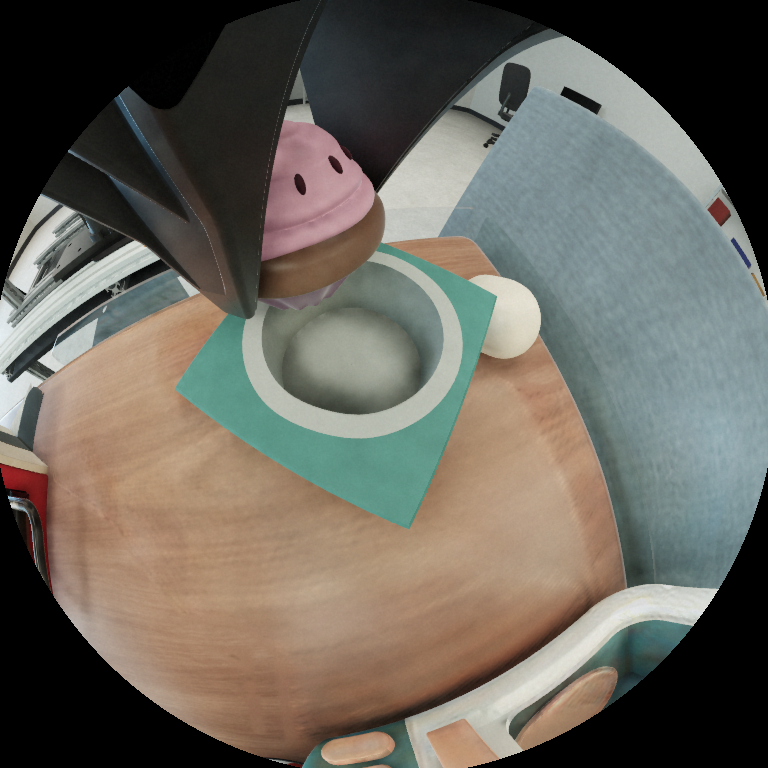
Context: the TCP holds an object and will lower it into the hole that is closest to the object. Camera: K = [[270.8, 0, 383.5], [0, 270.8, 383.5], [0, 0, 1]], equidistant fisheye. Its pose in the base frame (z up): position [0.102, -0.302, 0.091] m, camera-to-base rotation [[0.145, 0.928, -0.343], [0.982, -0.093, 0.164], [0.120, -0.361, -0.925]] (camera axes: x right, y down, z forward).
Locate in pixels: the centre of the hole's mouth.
(352, 323)
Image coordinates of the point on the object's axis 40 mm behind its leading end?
(278, 170)
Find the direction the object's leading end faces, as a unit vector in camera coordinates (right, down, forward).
[-0.07, 0.37, 0.93]
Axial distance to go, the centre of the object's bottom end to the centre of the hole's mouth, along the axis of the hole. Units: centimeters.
0.27 cm
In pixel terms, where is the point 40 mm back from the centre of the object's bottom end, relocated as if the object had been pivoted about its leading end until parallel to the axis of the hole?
(285, 170)
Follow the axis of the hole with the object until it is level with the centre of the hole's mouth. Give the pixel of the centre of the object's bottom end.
(302, 285)
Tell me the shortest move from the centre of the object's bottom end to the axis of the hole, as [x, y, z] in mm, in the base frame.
[17.6, 15.8, 0.0]
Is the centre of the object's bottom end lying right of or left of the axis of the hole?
Left
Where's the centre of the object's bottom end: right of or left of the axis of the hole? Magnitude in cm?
Left, 1.50 cm
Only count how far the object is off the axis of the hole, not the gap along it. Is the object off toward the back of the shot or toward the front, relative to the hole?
Toward the back
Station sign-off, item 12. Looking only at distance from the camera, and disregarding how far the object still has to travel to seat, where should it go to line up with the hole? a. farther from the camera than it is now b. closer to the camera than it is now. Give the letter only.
b
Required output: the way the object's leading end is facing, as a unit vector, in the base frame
[0.01, 0.05, -1.00]
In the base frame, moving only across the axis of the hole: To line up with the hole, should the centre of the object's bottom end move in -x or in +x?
+x
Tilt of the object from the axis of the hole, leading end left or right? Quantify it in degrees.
Right, 3 degrees
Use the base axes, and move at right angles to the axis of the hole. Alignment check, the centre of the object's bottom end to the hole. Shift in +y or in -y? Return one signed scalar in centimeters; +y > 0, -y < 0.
1.58
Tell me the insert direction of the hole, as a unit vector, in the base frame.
[0.00, 0.00, -1.00]
